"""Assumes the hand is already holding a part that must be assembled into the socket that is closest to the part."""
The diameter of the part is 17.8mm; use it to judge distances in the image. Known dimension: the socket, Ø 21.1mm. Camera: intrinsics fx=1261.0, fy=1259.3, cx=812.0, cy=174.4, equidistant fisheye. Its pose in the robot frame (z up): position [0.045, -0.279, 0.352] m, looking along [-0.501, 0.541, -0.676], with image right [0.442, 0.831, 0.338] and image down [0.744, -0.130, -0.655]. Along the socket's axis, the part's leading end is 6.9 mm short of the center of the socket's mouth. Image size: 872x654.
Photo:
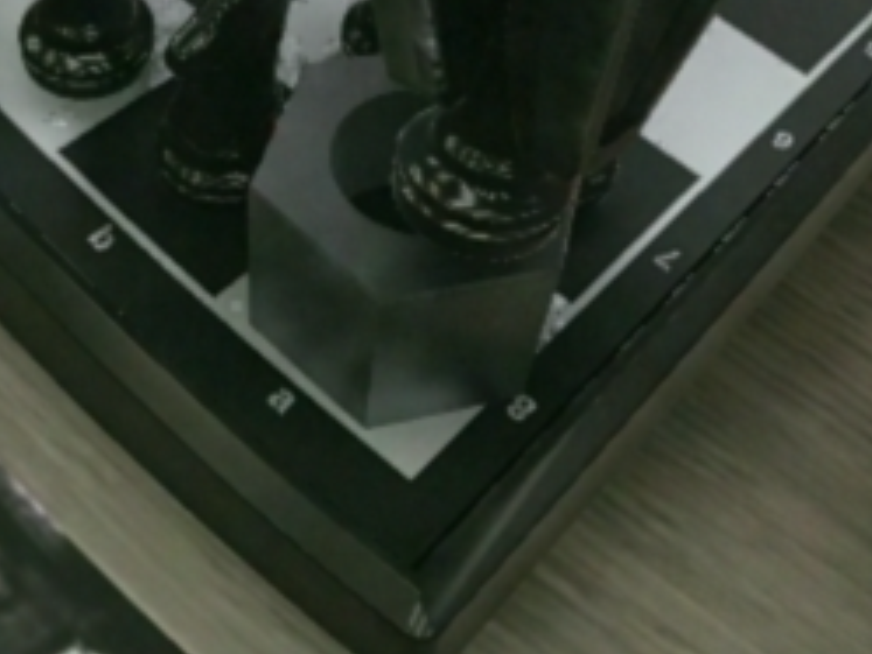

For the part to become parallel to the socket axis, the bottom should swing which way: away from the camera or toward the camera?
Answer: Away

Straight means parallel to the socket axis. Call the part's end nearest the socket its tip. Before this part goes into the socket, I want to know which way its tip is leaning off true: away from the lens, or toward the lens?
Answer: Toward the lens

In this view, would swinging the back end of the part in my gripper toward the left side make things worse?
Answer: No

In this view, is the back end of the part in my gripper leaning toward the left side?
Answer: No

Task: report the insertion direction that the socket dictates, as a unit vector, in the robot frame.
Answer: [0.00, 0.00, -1.00]

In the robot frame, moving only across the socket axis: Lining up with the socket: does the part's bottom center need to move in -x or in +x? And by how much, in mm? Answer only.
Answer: -x, 11.9 mm

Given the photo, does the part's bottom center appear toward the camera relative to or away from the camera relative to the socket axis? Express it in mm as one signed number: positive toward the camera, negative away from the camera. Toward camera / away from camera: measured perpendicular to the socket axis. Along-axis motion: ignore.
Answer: 10.4

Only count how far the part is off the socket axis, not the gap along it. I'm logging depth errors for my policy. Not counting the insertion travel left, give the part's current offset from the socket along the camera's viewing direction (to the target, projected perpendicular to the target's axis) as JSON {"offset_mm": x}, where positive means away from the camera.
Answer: {"offset_mm": -10.4}

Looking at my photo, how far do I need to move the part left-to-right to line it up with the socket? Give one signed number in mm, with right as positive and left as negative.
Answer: -5.8 mm

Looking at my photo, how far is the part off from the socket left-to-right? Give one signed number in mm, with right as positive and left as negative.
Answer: +5.8 mm

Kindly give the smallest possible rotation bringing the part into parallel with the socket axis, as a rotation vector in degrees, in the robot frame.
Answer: [8, 7, 0]

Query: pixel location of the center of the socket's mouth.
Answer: (425, 159)

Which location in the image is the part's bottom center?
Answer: (474, 201)

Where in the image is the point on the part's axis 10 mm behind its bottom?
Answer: (501, 122)

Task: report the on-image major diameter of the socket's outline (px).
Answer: 193 px

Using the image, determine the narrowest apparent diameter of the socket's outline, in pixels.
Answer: 145 px

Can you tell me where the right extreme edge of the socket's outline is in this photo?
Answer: (520, 179)

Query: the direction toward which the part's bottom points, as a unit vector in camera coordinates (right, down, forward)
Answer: [-0.40, 0.75, 0.53]

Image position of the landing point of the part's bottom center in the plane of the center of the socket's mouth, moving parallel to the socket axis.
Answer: (465, 244)

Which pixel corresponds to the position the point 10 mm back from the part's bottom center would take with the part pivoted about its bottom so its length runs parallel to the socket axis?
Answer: (490, 131)

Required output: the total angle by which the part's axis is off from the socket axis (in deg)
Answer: 11°

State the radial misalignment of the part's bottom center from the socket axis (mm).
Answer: 12.0 mm
